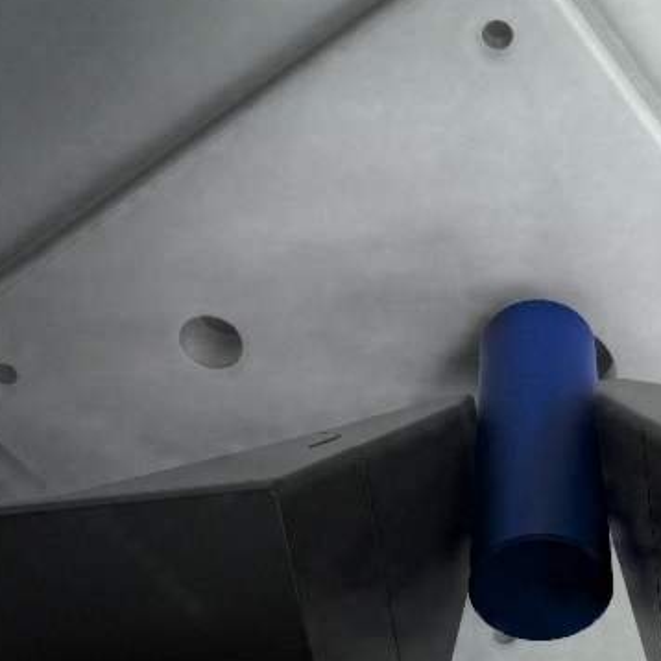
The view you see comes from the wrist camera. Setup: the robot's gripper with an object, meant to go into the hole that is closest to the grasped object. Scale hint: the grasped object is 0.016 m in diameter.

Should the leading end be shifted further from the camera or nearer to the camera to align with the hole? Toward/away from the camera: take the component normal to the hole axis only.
Further
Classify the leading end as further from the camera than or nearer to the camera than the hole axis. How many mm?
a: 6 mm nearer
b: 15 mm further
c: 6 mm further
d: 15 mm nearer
a
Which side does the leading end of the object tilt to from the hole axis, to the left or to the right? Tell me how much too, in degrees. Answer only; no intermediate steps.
4° left
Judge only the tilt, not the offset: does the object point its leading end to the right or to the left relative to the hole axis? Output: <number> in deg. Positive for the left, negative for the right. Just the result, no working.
4
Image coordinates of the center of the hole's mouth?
(555, 375)
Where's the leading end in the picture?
(537, 346)
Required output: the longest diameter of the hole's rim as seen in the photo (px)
119
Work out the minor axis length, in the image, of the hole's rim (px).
98
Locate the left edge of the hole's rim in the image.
(495, 369)
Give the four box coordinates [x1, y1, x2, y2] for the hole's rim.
[496, 325, 615, 423]
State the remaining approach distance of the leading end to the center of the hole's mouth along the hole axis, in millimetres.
2 mm
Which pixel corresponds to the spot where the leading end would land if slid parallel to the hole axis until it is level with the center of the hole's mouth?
(538, 337)
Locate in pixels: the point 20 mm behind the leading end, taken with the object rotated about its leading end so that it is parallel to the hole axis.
(529, 431)
